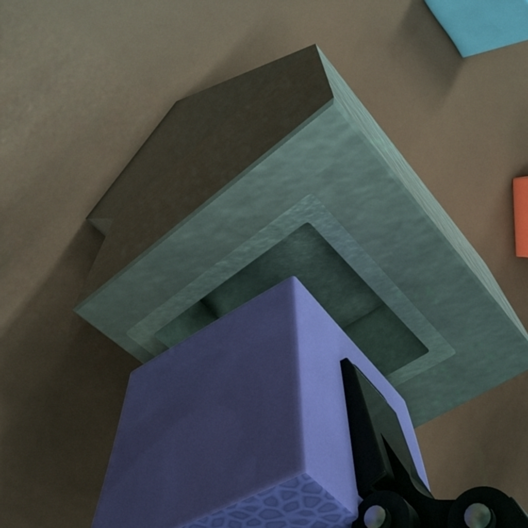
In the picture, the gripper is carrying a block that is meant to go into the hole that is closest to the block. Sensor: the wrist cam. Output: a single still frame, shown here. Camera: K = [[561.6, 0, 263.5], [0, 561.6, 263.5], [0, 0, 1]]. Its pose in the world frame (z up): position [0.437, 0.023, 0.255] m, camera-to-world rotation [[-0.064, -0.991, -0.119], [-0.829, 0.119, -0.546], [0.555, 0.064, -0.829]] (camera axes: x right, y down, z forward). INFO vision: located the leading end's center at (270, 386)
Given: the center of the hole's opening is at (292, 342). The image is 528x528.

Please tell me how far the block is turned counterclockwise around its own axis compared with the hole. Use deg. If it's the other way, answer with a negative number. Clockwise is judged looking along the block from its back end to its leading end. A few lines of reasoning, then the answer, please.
Across its leading end, its midline runs from (195, 425) to (354, 342)
Matched to the hole, that would run from (200, 428) to (350, 338)
So it's rolled about 4° clockwise
=> -4

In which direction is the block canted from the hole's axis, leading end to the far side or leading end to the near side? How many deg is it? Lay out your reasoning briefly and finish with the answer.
If it were straight, the block would be seen about 46° from end-on
It's seen about 47° from end-on
Its back end leans 47 - 46 = 1° to the far side, so its leading end points to the near side
=> 1° to the near side

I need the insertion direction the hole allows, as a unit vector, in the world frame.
[0.45, -0.52, -0.73]

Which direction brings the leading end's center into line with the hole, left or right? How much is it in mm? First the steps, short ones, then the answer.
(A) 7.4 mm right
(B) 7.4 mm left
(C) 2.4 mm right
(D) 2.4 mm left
Leading end at (270, 386), hole at (292, 342)
Gap along the axis ≈ 11.8 mm
Pushed straight in, it lands at (270, 359)
Its miss has a component of 23.1 px left
Scale that way ≈ 3.12 px/mm
Offset = 23.1 / 3.12 = 7.4 mm
=> A

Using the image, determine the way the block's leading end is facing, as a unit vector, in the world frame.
[0.46, -0.52, -0.72]

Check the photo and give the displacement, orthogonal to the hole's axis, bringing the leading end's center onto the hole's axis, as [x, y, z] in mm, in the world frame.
[5.9, -4.4, 6.8]

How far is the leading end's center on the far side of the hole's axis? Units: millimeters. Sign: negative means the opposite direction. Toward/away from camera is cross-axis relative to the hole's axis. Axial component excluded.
6.8

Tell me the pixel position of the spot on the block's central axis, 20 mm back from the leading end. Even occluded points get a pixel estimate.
(270, 440)

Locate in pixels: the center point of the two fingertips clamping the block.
(269, 420)

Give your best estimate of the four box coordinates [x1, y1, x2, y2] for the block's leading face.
[129, 272, 406, 472]

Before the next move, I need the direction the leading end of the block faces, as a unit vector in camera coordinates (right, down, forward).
[0.00, -0.56, 0.83]

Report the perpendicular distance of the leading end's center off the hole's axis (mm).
10.1
